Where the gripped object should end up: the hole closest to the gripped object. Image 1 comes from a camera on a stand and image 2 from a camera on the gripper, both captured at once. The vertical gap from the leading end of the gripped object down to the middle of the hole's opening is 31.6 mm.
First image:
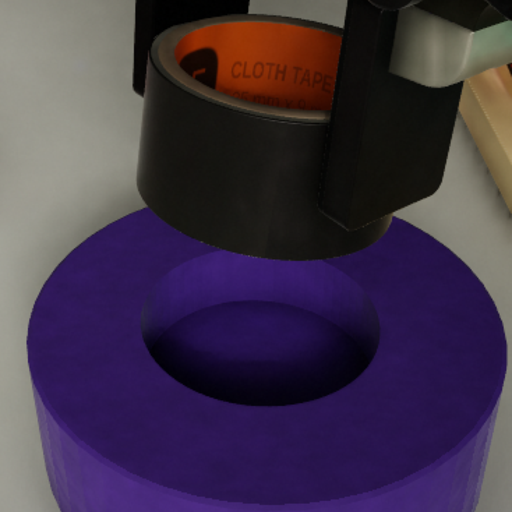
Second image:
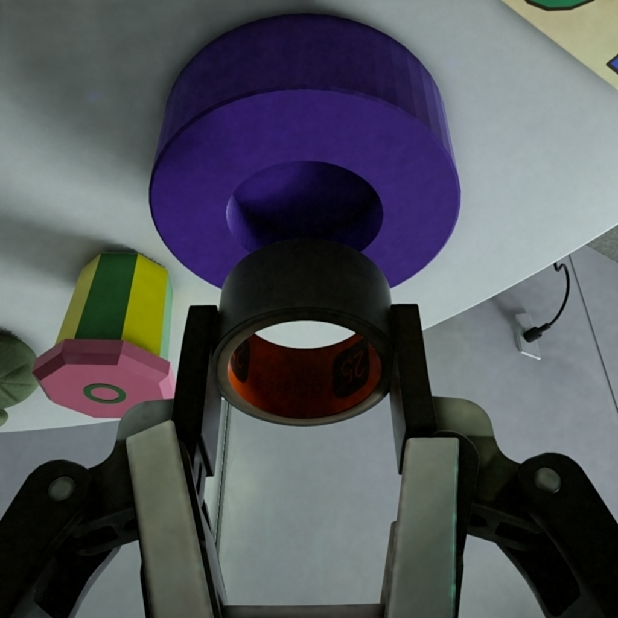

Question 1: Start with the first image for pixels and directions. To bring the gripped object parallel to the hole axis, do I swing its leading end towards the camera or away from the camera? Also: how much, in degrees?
Away, 6 degrees
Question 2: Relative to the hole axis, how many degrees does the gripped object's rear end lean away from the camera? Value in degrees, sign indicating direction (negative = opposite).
+6
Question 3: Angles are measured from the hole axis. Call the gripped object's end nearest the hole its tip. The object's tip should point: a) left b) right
b
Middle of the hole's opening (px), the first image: [258, 320]
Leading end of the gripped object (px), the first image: [261, 192]
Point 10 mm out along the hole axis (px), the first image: [258, 282]
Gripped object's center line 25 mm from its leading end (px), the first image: [284, 65]
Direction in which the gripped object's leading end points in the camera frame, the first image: [-0.05, 0.84, 0.54]
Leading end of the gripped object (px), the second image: [305, 303]
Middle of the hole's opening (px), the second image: [304, 219]
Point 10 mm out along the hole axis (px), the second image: [304, 244]
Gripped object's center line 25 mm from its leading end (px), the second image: [305, 373]
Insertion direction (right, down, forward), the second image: [0.00, -0.82, 0.58]
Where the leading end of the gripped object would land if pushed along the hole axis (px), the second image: [306, 219]
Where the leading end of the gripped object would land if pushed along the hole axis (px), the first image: [259, 320]
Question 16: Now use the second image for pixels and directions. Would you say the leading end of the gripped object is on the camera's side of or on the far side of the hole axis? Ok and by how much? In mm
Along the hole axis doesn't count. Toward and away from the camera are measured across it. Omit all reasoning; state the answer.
0 mm
